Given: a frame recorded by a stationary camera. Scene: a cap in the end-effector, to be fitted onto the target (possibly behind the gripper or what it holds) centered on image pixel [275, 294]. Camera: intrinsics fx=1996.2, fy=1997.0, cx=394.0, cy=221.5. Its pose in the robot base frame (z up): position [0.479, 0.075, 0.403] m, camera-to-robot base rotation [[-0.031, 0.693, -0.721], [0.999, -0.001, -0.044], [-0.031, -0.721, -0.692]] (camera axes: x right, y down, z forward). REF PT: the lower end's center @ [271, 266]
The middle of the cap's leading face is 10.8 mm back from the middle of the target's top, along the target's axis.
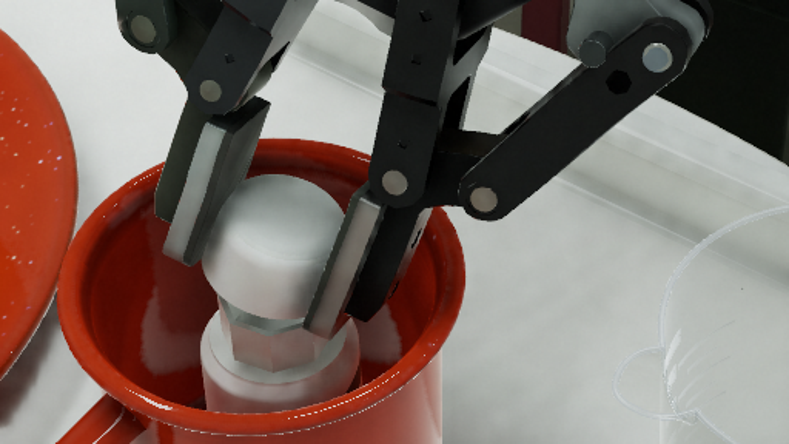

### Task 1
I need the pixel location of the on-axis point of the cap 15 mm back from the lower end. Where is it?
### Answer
[285, 219]
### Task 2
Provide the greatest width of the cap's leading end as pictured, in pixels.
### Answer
143 px
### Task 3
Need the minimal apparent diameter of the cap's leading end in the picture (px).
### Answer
100 px
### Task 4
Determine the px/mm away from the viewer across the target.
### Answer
3.1
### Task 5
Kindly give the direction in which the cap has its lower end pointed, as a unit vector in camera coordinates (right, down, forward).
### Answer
[-0.24, 0.70, 0.68]
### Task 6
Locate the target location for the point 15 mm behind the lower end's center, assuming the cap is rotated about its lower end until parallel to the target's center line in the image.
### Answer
[266, 218]
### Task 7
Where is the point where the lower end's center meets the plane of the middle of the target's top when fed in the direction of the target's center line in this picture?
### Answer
[275, 299]
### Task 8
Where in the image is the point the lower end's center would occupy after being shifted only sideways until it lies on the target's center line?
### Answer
[271, 261]
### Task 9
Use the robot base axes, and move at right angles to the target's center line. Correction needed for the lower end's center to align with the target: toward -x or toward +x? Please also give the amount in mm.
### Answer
-x, 1.6 mm
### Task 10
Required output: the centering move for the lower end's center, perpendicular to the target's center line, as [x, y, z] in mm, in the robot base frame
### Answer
[-1.6, -0.1, 0.0]
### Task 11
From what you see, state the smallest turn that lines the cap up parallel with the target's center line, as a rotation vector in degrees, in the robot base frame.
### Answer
[16, 0, 0]
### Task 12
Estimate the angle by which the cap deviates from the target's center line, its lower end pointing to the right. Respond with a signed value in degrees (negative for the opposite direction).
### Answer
-16
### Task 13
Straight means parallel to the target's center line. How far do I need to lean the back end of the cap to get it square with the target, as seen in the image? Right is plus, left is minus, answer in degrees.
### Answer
-16°
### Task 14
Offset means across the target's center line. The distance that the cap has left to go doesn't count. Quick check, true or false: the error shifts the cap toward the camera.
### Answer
True
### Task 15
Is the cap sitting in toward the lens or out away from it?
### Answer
in
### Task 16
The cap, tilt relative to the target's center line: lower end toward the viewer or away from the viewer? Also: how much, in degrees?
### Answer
away, 2 degrees
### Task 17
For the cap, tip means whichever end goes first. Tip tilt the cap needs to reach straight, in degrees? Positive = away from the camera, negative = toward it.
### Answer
-2°
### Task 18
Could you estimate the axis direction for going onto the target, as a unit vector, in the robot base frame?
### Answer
[0.00, 0.00, -1.00]
